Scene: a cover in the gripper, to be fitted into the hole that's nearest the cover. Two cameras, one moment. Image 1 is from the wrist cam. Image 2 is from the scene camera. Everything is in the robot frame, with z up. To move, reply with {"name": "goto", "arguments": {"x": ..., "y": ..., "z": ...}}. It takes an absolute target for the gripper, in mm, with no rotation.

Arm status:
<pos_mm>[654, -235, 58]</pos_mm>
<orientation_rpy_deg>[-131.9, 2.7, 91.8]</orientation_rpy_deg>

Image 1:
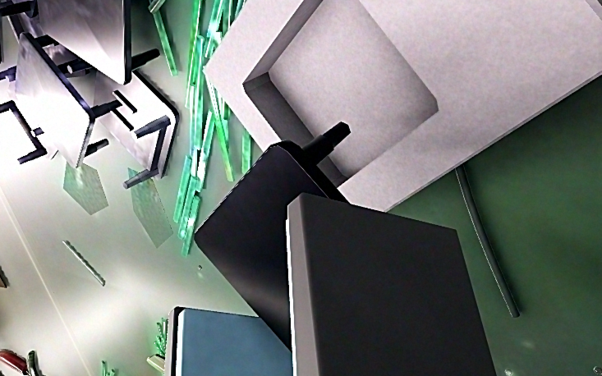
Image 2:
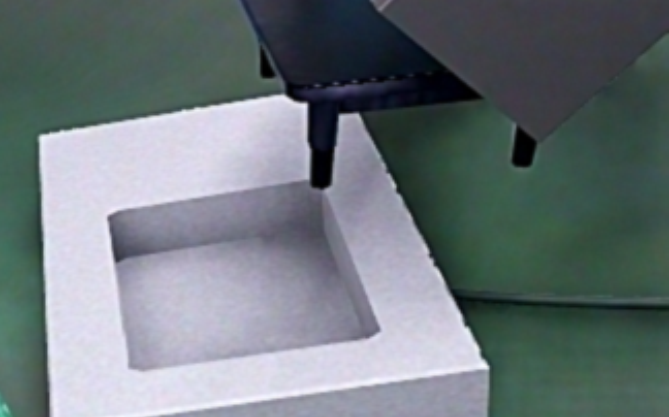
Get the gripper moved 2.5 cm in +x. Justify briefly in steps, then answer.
Now at [654, -235, 58]
Move by [25, 0, 0]
x: 654 + 25 = 679
y: -235 + 0 = -235
z: 58 + 0 = 58
=> {"name": "goto", "arguments": {"x": 679, "y": -235, "z": 58}}
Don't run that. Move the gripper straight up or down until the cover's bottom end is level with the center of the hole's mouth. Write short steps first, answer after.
Now at [654, -235, 58]
Move by [0, 0, -23]
x: 654 + 0 = 654
y: -235 + 0 = -235
z: 58 - 23 = 35
=> {"name": "goto", "arguments": {"x": 654, "y": -235, "z": 35}}
